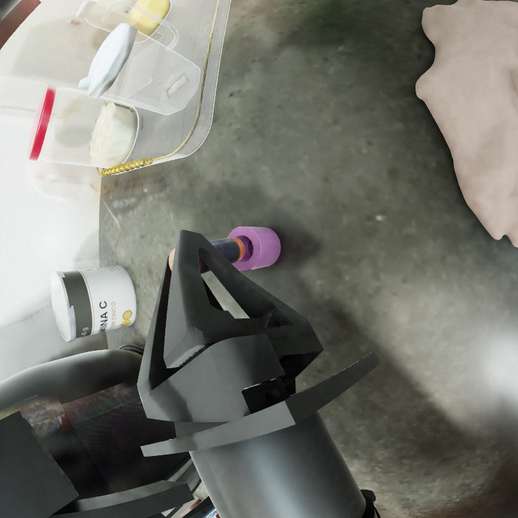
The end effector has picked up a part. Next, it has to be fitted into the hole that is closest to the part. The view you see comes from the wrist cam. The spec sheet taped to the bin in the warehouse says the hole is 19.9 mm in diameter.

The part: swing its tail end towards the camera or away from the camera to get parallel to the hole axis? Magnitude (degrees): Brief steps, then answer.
Leading end at (235, 249)
30 mm back along its center line: (209, 255)
If it were straight, that would be at (206, 251)
The difference has a component of 3.2 px towards the camera
At about 1.18 px/mm, that's 3.2 / 1.18 = 2.7 mm
Its tail end leans asin(2.7 / 30) = 5° that way, so its leading end points away from the camera
Answer: 5 degrees away
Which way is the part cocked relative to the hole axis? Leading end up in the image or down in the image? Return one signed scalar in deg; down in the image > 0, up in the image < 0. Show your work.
Leading end at (235, 249)
30 mm back along its center line: (209, 255)
If it were straight, that would be at (206, 251)
The difference has a component of 4.0 px down in the image
At about 1.63 px/mm, that's 4.0 / 1.63 = 2.5 mm
Its tail end leans asin(2.5 / 30) = 5° that way, so its leading end points up in the image
Answer: -5
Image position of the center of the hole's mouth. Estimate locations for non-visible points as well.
(241, 248)
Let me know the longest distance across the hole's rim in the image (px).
27
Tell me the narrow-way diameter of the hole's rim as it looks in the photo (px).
22
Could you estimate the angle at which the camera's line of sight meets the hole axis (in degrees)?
36
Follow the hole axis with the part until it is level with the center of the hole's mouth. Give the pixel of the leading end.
(241, 248)
